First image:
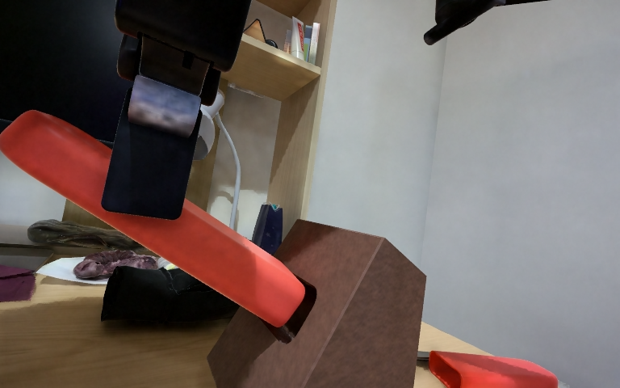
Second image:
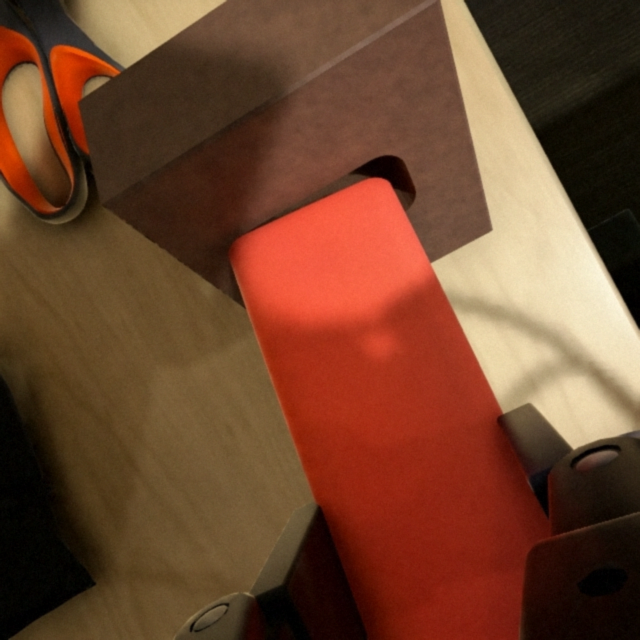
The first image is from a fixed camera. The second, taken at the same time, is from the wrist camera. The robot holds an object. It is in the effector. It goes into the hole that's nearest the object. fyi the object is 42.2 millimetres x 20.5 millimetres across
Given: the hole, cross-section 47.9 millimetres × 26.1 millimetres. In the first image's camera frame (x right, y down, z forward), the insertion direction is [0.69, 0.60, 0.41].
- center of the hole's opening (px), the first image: (280, 299)
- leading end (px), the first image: (279, 290)
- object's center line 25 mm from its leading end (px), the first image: (237, 264)
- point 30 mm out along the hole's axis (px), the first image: (229, 267)
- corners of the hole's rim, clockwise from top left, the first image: (276, 263), (322, 290), (287, 351), (248, 306)
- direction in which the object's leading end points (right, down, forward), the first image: [0.69, 0.60, 0.40]
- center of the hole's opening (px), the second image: (324, 224)
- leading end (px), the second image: (313, 230)
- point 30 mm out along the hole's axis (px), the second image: (370, 324)
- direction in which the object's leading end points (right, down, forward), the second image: [-0.32, -0.83, 0.46]
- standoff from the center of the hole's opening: 1.7 mm
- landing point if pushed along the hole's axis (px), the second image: (311, 225)
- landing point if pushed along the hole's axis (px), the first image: (281, 292)
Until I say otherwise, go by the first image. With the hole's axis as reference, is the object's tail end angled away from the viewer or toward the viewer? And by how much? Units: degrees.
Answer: away, 1 deg
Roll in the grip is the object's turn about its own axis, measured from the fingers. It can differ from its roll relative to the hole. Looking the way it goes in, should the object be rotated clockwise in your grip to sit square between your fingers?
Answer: No
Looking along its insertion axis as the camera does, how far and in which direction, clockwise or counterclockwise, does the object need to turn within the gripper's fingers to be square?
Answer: It needs to turn 6° counterclockwise in the fingers.
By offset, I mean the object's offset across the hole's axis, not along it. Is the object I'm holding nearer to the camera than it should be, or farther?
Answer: It's farther than it should be.
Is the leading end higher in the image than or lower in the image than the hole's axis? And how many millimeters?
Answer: higher, 2.9 mm
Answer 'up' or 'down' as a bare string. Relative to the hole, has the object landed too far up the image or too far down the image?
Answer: up
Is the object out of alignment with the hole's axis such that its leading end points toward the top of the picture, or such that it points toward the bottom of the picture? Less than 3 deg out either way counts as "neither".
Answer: neither
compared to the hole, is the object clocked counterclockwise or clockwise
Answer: clockwise
